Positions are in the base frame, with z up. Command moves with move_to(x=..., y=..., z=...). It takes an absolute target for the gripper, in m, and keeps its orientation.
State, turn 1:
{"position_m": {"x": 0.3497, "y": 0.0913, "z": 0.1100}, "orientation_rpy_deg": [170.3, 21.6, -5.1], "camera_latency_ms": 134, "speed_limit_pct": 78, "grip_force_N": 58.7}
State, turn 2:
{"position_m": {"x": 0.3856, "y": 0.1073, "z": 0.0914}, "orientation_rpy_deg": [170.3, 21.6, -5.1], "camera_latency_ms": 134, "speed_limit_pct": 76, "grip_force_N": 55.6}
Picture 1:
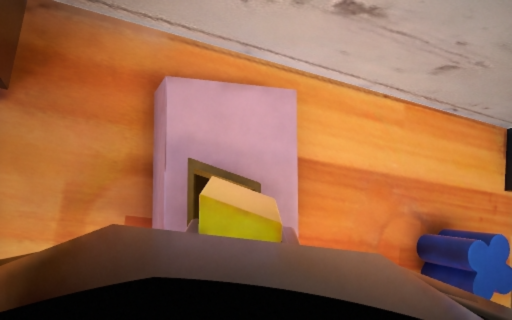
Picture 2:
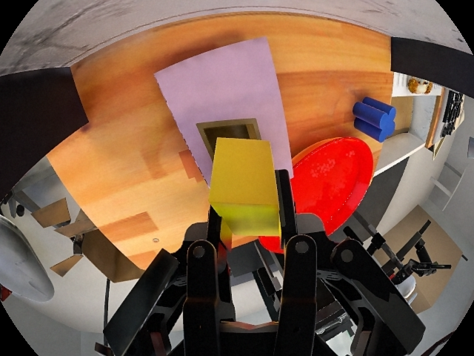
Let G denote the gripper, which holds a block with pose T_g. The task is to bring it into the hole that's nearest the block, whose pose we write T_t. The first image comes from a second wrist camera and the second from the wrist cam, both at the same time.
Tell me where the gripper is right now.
{"x": 0.3856, "y": 0.1073, "z": 0.0914}
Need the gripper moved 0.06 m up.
move_to(x=0.3856, y=0.1073, z=0.1514)
